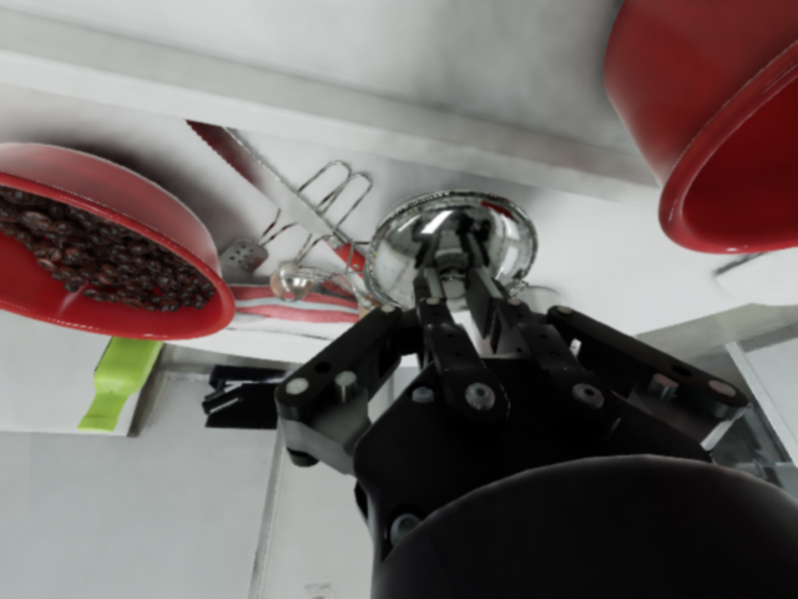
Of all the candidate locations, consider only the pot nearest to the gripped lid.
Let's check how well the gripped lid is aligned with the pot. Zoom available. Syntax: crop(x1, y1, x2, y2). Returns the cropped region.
crop(260, 20, 660, 420)
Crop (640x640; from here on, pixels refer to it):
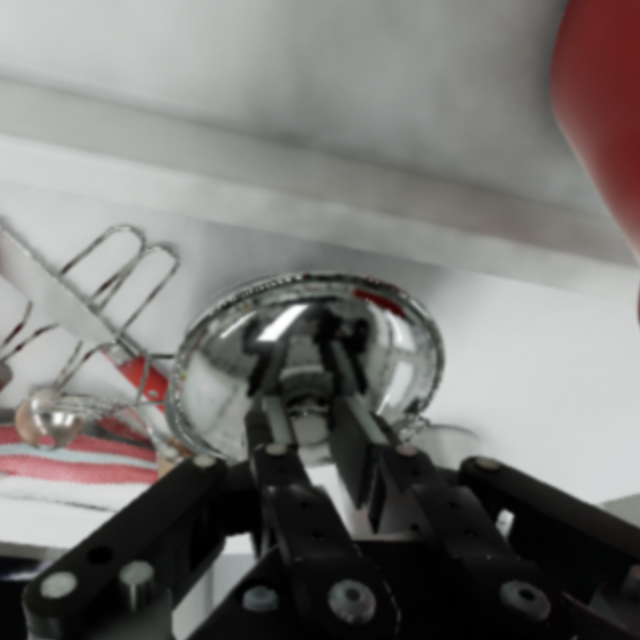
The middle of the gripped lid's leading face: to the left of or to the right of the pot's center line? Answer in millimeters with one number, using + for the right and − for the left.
8.2
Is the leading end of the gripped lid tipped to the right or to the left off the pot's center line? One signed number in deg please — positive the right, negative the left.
-1
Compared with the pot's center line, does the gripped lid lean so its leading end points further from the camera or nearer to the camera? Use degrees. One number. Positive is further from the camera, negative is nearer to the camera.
7
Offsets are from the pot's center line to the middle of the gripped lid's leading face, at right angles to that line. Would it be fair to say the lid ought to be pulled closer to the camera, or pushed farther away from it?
pushed
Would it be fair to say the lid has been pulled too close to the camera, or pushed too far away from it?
pulled
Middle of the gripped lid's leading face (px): x=303, y=387
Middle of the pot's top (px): x=283, y=416
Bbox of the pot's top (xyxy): [163, 331, 409, 471]
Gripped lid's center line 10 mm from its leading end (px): x=305, y=408
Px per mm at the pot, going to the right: 2.4
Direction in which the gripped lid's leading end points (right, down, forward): [0.00, -0.79, 0.62]
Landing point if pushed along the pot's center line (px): x=301, y=369
